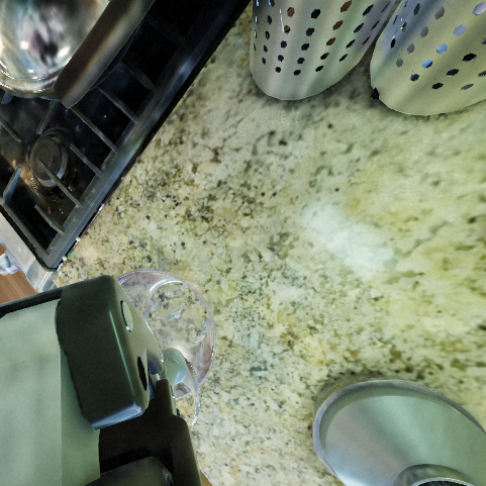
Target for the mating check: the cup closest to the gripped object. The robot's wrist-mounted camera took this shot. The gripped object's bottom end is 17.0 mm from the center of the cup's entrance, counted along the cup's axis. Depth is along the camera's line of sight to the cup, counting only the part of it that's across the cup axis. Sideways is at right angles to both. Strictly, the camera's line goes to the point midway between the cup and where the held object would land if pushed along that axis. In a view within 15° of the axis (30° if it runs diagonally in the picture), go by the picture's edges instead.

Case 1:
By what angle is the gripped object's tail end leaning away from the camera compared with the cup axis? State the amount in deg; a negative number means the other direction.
-7
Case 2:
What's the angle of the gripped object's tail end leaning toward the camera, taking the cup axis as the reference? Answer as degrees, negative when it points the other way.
7
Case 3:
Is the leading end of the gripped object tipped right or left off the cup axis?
left
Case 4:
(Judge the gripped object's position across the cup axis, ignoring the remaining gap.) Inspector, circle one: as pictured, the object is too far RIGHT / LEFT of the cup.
Right
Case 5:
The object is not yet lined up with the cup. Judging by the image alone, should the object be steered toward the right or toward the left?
Toward the left
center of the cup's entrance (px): x=147, y=335
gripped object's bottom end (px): x=171, y=362
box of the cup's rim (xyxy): [94, 270, 214, 399]
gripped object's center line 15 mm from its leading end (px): x=168, y=370
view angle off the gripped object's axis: 27 degrees
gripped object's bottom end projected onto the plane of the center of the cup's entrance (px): x=177, y=353
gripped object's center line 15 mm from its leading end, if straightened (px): x=166, y=371
